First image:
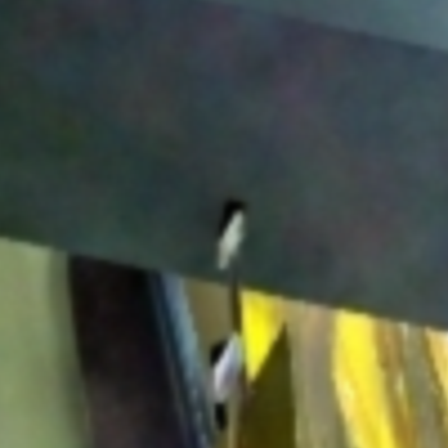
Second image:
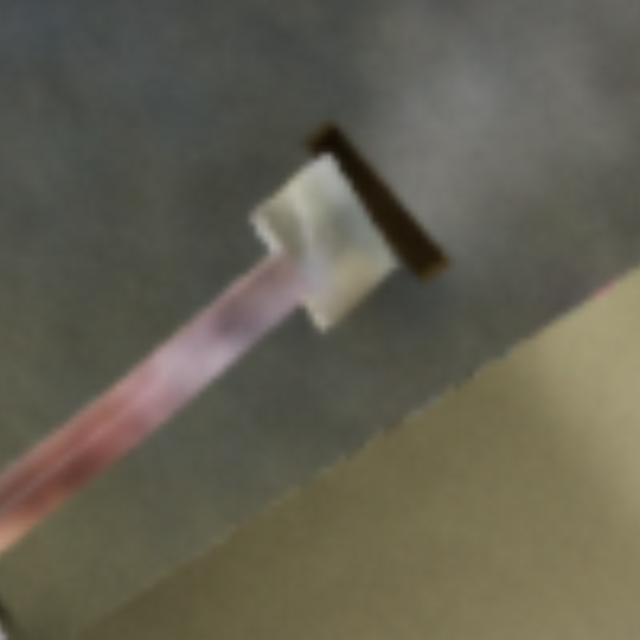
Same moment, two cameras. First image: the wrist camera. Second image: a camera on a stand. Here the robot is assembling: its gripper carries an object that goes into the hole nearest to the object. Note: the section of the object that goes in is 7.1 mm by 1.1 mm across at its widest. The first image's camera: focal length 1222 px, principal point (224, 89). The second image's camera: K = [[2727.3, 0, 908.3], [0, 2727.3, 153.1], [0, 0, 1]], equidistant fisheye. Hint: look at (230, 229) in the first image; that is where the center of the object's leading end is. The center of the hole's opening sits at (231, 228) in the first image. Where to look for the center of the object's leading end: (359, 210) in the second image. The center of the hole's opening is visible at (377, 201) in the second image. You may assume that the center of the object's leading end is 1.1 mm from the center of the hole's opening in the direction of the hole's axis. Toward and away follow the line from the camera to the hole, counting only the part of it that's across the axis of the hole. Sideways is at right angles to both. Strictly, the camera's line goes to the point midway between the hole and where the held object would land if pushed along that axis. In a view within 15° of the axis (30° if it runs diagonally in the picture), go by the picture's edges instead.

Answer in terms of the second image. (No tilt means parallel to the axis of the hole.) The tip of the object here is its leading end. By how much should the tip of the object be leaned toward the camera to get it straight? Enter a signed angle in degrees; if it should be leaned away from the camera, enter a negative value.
5°
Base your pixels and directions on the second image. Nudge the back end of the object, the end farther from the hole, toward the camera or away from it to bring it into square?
Away from it
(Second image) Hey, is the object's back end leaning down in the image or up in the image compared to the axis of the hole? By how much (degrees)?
up, 1 degree
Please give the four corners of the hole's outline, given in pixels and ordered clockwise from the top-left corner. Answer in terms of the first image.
(227, 201), (247, 205), (235, 254), (216, 250)
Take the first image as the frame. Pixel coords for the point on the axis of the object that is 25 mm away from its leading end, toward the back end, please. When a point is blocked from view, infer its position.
(233, 318)
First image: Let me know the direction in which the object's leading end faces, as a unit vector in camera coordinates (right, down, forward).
[-0.01, -0.38, 0.92]
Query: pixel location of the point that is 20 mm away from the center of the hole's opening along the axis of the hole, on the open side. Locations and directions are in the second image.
(130, 422)
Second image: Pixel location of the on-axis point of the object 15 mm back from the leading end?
(182, 360)
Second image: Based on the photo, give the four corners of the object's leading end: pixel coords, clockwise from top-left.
(320, 156), (332, 152), (398, 264), (386, 268)
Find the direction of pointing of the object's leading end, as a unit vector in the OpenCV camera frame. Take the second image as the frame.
[0.46, -0.48, 0.75]
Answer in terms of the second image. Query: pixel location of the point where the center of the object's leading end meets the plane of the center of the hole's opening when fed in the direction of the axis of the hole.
(372, 199)
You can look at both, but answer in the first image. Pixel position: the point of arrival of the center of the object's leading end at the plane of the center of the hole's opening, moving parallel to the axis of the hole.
(230, 226)
